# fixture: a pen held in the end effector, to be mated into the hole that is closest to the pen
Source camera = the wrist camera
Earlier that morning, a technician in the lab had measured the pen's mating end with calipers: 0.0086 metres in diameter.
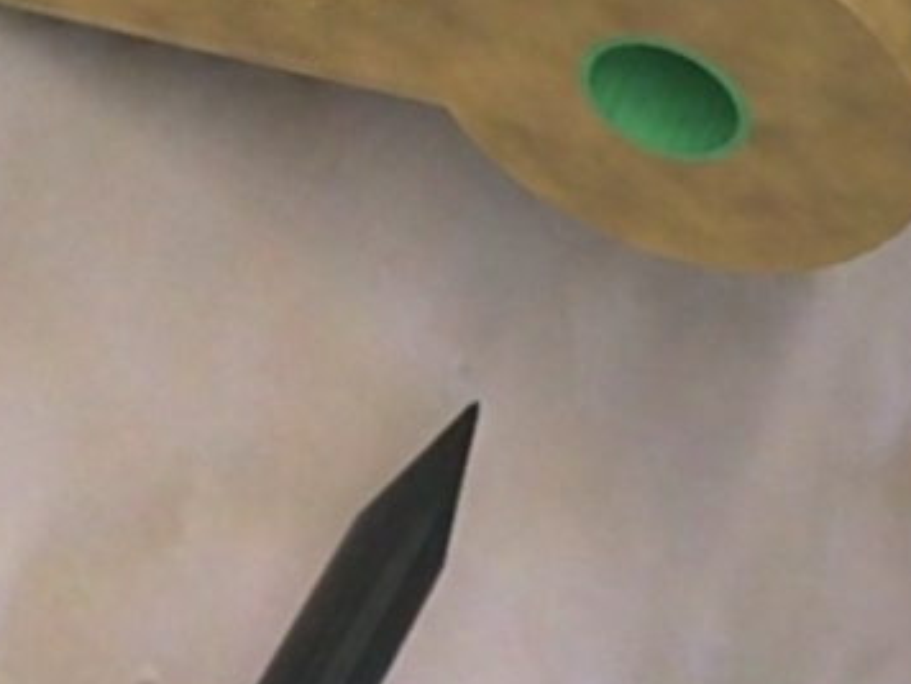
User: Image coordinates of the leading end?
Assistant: (478,400)
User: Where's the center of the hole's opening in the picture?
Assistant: (663,99)
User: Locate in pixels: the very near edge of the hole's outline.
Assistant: (685,55)
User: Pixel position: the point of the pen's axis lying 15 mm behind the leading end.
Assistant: (402,536)
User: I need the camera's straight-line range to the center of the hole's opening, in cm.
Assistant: 21.9 cm
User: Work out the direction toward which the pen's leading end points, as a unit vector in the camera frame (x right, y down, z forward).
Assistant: [0.45, -0.79, 0.42]
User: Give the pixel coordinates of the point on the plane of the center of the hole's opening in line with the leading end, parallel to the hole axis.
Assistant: (610,133)
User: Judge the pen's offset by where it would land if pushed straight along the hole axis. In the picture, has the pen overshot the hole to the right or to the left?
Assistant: It has overshot to the left.
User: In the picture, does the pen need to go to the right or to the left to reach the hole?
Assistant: It needs to go to the right.
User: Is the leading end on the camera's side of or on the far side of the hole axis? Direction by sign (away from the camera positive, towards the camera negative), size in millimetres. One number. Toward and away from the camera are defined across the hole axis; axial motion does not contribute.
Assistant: +7.7
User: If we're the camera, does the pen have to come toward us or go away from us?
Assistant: toward us
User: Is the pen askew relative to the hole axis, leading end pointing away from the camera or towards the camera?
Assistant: Away
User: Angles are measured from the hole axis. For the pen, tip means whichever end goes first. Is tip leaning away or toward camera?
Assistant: away
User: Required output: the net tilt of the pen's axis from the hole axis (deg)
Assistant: 9
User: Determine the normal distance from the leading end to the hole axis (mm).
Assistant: 8.2
